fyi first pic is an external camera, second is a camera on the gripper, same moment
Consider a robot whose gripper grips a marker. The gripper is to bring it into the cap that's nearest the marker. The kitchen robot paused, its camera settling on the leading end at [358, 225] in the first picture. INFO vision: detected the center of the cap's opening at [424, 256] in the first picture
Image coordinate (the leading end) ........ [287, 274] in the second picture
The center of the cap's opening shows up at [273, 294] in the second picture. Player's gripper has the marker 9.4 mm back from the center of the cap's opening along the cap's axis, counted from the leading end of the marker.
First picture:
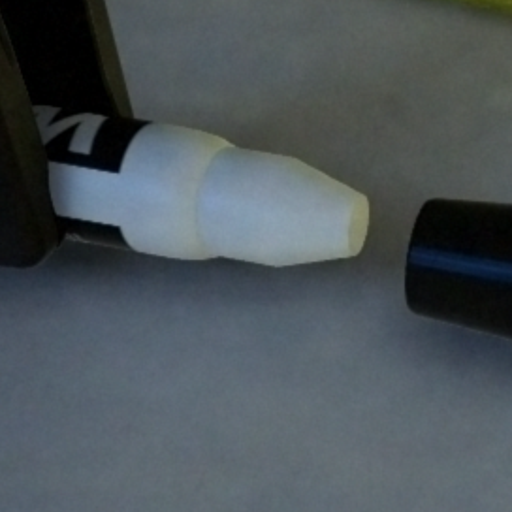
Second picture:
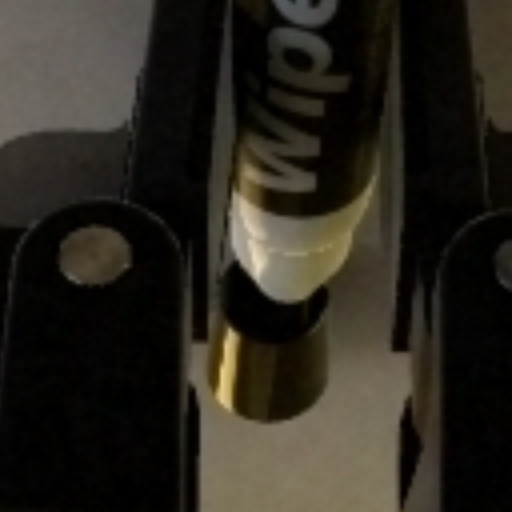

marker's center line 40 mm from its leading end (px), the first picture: [71, 173]
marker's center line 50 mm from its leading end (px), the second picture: [310, 21]
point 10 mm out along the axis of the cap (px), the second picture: [276, 257]
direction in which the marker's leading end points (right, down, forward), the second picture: [-0.02, 0.50, 0.87]
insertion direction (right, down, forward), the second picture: [-0.03, 0.52, 0.86]
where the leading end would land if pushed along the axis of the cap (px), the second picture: [284, 308]
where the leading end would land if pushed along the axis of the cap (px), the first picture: [428, 237]

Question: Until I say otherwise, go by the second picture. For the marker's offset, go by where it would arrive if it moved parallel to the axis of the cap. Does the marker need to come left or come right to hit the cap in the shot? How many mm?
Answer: Left, 1.6 mm

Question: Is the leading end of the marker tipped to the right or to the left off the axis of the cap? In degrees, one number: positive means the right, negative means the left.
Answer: 0.2

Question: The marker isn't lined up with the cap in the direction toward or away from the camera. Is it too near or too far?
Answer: Too near
